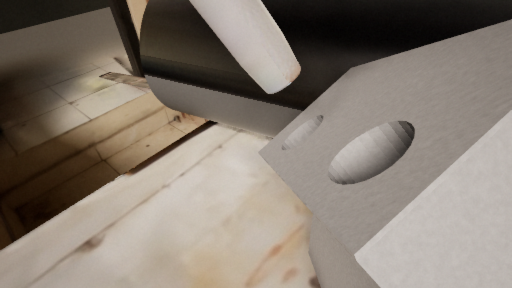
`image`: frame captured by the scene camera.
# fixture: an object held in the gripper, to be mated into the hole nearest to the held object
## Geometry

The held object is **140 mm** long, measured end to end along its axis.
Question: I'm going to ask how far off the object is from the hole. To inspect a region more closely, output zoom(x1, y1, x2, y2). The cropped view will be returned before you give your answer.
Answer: zoom(220, 0, 410, 190)
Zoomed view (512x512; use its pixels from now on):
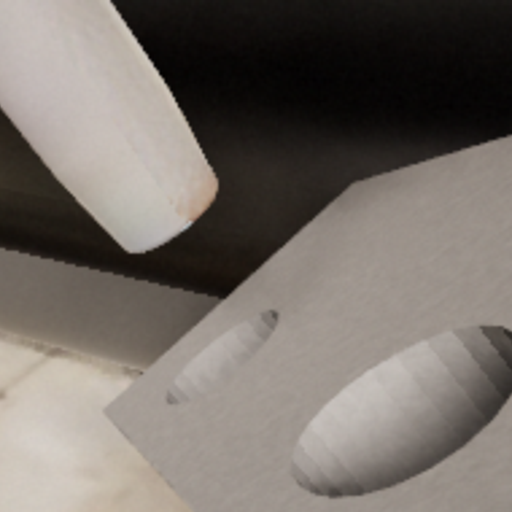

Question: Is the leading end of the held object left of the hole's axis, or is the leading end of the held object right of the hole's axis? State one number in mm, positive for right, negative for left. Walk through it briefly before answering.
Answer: Leading end at (173, 223), hole at (218, 359)
Gap along the axis ≈ 17.6 mm
Pushed straight in, it lands at (269, 339)
Its miss has a component of 51.2 px right
Scale that way ≈ 8.28 px/mm
Offset = 51.2 / 8.28 = 6.2 mm
Answer: 6.2

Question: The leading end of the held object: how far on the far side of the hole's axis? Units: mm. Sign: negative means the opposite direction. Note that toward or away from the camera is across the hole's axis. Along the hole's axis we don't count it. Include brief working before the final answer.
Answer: Leading end at (173, 223), hole at (218, 359)
Gap along the axis ≈ 17.6 mm
Pushed straight in, it lands at (269, 339)
Its miss has a component of 16.3 px closer to the camera
Scale that way ≈ 2.21 px/mm
Offset = 16.3 / 2.21 = 7.4 mm
Answer: -7.4

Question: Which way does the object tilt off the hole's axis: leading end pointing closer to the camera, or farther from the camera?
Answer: farther
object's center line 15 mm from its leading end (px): (91, 113)
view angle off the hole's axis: 75°
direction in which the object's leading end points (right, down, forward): [0.61, 0.69, 0.38]
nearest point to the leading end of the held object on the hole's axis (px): (130, 254)
